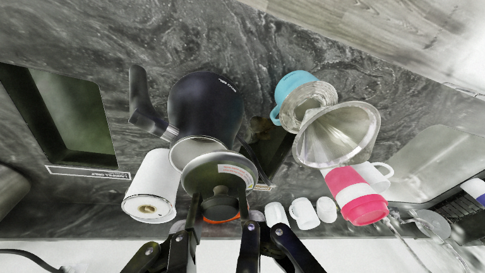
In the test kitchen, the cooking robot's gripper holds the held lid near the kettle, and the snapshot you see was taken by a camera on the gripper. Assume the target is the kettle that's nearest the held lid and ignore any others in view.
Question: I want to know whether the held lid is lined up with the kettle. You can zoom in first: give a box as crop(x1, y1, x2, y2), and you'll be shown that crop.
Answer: crop(130, 90, 310, 270)
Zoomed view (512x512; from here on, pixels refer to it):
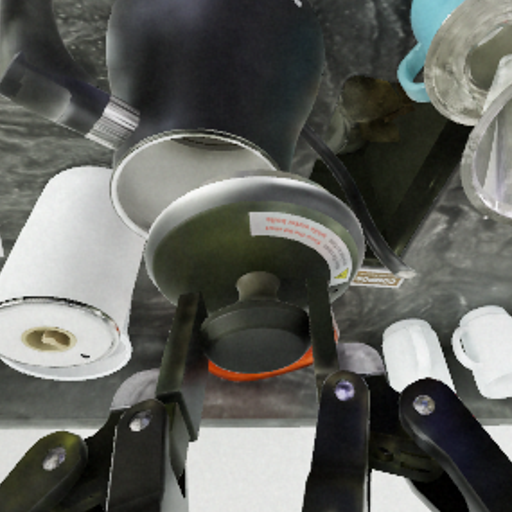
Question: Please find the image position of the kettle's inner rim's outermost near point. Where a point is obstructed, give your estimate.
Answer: (202, 136)
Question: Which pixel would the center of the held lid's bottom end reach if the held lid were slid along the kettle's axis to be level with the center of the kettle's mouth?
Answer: (258, 174)
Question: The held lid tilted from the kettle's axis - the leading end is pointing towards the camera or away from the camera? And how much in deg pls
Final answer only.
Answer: 0°
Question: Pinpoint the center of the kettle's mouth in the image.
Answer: (201, 199)
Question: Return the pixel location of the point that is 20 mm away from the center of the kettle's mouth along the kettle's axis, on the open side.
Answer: (196, 233)
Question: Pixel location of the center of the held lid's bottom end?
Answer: (258, 232)
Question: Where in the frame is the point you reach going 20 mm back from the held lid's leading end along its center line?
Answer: (258, 275)
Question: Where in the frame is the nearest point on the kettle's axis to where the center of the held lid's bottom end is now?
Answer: (192, 259)
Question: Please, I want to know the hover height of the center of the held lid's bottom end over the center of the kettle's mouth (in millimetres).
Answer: 34.0
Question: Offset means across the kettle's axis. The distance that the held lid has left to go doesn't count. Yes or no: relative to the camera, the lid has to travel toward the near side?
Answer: No
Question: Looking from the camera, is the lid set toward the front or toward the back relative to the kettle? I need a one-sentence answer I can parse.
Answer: It is set toward the front.
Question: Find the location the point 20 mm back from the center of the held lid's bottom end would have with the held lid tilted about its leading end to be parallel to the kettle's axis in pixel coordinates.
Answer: (258, 275)
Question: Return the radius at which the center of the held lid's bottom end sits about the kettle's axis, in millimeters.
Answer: 31.2
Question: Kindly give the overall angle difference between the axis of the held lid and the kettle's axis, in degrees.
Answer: 0
